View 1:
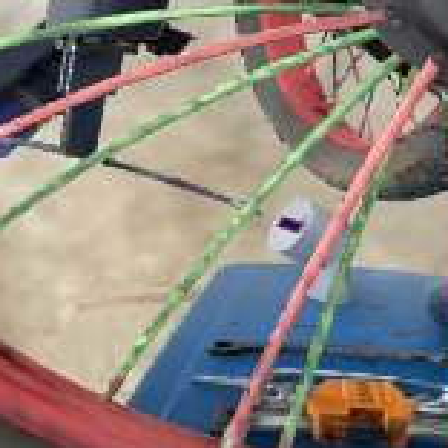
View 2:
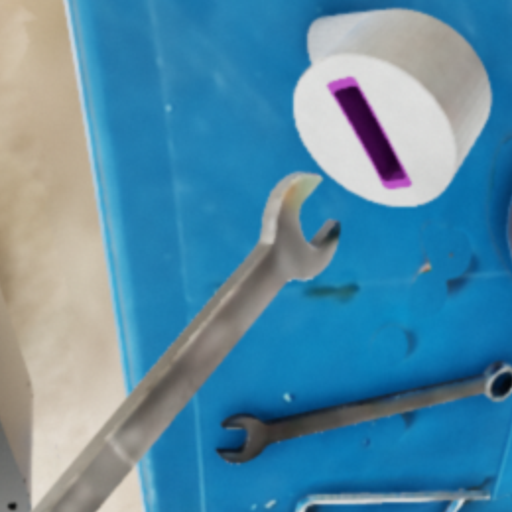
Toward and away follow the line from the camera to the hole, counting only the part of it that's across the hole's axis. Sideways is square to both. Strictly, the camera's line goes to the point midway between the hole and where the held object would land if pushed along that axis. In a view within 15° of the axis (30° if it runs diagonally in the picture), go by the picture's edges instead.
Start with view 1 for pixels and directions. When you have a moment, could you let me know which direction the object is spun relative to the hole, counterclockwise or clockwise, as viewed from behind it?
Clockwise

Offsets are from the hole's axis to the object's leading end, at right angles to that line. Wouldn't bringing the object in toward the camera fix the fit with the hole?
No

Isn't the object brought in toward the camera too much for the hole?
Yes

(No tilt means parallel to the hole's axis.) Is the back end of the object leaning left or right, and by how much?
Left, 3°
